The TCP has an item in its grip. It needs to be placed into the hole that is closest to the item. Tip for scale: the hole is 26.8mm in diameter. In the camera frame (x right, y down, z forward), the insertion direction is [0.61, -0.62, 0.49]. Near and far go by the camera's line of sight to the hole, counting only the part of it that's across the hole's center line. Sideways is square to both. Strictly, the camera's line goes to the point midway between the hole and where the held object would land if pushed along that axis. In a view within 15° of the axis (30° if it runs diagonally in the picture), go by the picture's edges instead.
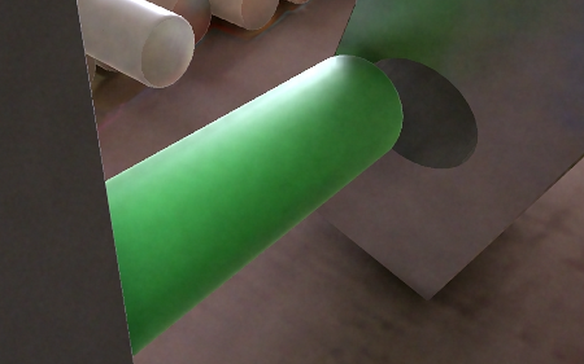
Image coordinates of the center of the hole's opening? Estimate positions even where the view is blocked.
[415, 115]

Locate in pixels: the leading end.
[355, 107]

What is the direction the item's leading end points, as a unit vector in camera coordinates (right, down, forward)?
[0.58, -0.41, 0.70]

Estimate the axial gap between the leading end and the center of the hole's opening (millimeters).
3.2 mm

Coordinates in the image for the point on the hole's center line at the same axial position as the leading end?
[407, 125]

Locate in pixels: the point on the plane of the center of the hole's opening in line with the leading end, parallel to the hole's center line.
[363, 98]

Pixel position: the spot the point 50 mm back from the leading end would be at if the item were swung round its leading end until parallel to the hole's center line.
[191, 273]

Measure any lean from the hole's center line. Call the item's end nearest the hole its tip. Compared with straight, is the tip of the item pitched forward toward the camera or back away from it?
The tip is pitched back away from the camera.

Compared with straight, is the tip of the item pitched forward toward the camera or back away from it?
The tip is pitched back away from the camera.

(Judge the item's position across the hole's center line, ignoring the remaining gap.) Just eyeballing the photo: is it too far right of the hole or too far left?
It's too far left.

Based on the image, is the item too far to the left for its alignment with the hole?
Yes

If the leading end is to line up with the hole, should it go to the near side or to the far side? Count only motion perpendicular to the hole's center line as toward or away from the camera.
near side

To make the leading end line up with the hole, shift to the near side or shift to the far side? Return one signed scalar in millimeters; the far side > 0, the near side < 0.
-7.2
